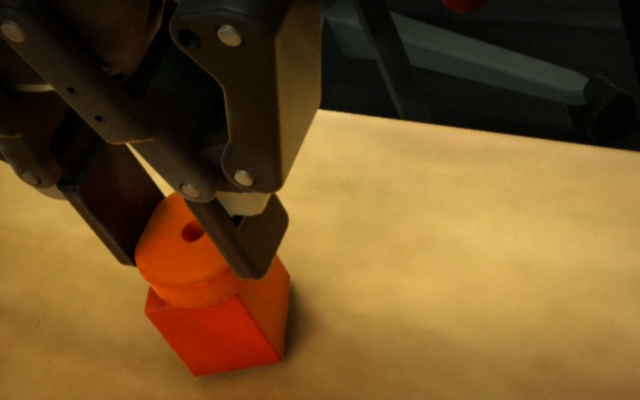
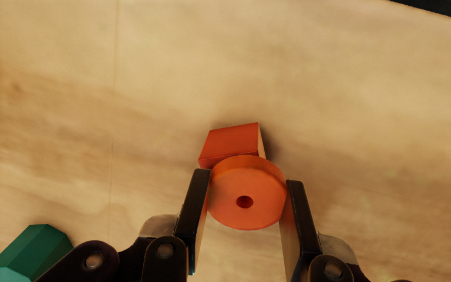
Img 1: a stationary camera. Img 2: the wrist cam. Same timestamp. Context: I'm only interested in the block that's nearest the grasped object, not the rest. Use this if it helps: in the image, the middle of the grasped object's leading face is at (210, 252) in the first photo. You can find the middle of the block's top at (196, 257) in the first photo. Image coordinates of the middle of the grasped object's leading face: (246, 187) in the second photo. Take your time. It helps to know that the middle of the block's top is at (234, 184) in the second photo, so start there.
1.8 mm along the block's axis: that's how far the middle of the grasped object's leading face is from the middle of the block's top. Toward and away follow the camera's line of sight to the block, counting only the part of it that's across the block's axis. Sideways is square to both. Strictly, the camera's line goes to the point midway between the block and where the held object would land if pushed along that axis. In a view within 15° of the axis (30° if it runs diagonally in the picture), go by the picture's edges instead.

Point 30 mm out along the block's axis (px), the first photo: (148, 185)
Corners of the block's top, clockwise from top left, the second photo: (196, 159), (257, 149), (270, 208), (215, 214)
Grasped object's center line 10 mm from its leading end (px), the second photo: (245, 202)
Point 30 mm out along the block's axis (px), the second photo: (228, 232)
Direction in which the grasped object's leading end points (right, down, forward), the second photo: [0.09, -0.52, 0.85]
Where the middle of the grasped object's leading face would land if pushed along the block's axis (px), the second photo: (246, 184)
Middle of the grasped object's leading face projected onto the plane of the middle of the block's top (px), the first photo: (213, 256)

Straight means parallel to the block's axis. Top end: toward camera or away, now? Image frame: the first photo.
toward

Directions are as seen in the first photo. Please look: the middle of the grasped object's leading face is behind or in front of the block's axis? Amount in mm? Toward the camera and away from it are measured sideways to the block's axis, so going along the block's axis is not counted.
3.6 mm in front

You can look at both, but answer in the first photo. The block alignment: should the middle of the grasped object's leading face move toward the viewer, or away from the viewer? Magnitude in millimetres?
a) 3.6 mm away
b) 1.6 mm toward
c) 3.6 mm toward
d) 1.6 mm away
a

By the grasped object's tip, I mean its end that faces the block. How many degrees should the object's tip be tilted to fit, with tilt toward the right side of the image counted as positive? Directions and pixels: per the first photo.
-3°

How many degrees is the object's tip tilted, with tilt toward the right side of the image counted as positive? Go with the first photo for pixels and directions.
3°
